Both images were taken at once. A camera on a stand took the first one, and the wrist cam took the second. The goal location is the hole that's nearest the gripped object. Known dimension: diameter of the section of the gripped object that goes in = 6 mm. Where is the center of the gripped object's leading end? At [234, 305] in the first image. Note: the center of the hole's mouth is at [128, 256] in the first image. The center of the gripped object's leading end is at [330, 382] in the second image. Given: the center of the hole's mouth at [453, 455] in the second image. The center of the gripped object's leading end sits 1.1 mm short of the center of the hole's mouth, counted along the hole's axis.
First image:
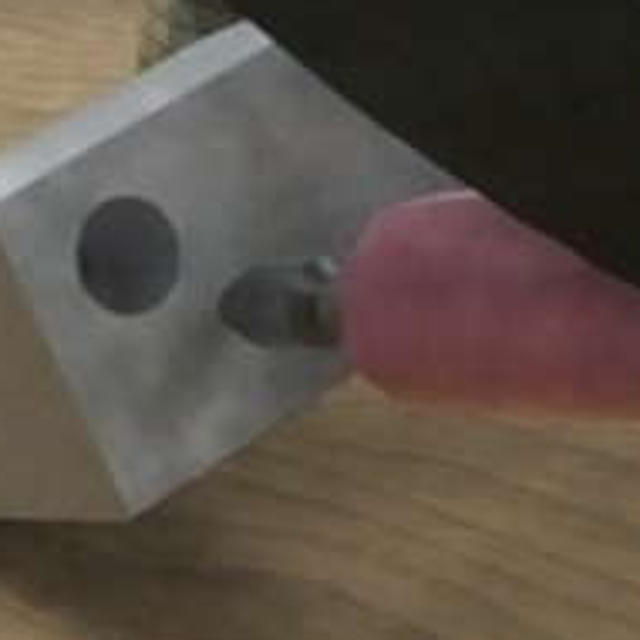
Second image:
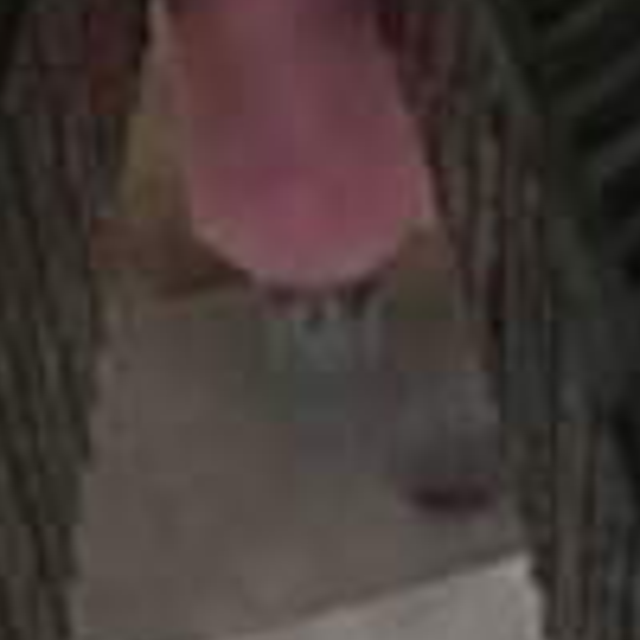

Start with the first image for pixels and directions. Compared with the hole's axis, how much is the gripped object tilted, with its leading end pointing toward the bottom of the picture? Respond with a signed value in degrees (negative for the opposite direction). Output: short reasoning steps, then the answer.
Leading end at [234, 305]
30 mm back along its center line: [577, 297]
If it were straight, that would be at [564, 250]
The difference has a component of 49.7 px toward the bottom of the picture
At about 18.61 px/mm, that's 49.7 / 18.61 = 2.7 mm
Its back end leans asin(2.7 / 30) = 5° that way, so its leading end points toward the top of the picture
Answer: -5

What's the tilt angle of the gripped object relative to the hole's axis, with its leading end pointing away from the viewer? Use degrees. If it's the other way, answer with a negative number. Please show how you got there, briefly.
Leading end at [234, 305]
30 mm back along its center line: [577, 297]
If it were straight, that would be at [564, 250]
The difference has a component of 8.4 px away from the viewer
At about 14.93 px/mm, that's 8.4 / 14.93 = 0.6 mm
Its back end leans asin(0.6 / 30) = 1° that way, so its leading end points toward the viewer
Answer: -1

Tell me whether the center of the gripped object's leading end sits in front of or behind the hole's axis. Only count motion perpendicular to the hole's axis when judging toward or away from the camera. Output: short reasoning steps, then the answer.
The first image: leading end at [234, 305], hole at [128, 256]
The second image: leading end at [330, 382], hole at [453, 455]
Let g be the gap along the axis, d the offset away from the first image's camera, and s the offset downward in the first image
s ≈ 4.8 mm
In the first image it looks 6.4 mm out along the axis: 0.53 g + 0.85 d - 0.03 s = 6.4
In the second image it looks -7.1 mm across the axis (right is positive): -1.0 d - 0.02 s = -7.1
Solving: g = 1.1 mm, d = 7.0 mm
Answer: behind
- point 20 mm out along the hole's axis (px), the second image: [453, 281]
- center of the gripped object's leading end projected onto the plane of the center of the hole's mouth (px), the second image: [331, 390]
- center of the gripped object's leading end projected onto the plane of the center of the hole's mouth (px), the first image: [225, 307]
